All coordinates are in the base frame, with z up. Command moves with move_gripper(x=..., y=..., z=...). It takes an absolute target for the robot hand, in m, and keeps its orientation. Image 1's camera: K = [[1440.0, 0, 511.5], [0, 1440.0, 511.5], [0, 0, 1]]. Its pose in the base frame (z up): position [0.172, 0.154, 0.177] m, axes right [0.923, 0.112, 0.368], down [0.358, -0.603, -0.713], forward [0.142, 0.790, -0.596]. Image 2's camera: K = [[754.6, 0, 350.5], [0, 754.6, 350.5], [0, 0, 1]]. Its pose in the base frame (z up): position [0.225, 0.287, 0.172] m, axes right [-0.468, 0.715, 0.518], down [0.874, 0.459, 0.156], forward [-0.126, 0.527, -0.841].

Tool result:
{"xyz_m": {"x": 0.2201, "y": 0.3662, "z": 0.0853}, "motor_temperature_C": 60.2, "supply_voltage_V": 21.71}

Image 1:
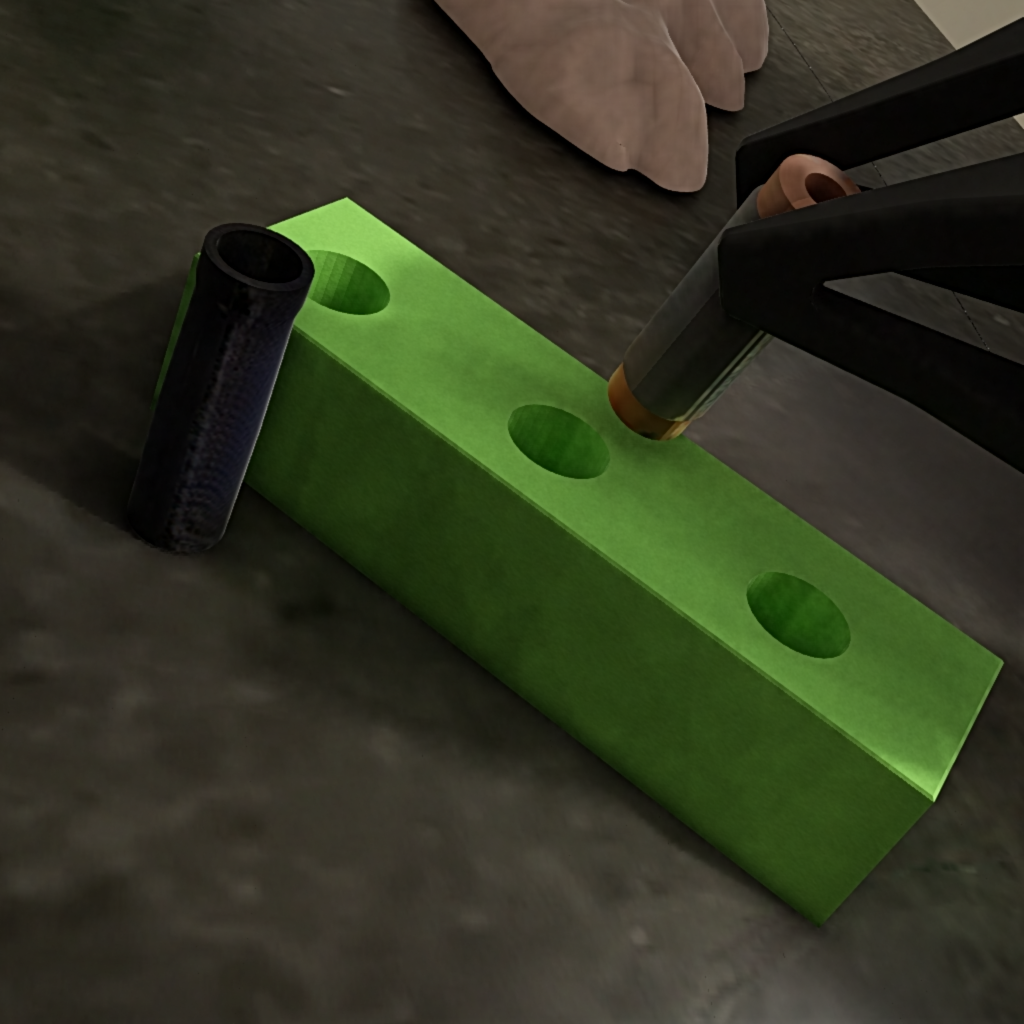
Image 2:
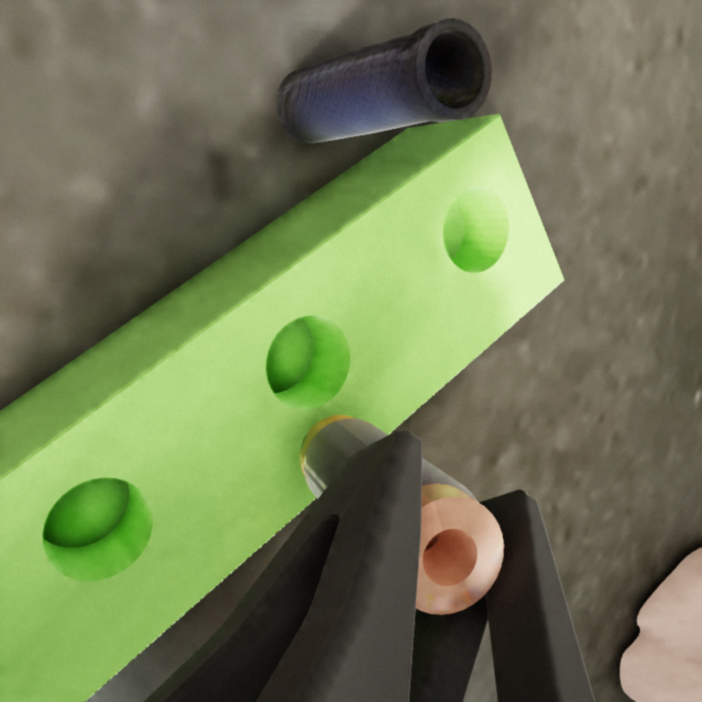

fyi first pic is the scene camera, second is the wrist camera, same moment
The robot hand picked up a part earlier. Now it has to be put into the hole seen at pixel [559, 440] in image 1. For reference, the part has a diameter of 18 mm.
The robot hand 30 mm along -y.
move_gripper(x=0.2201, y=0.3362, z=0.0853)
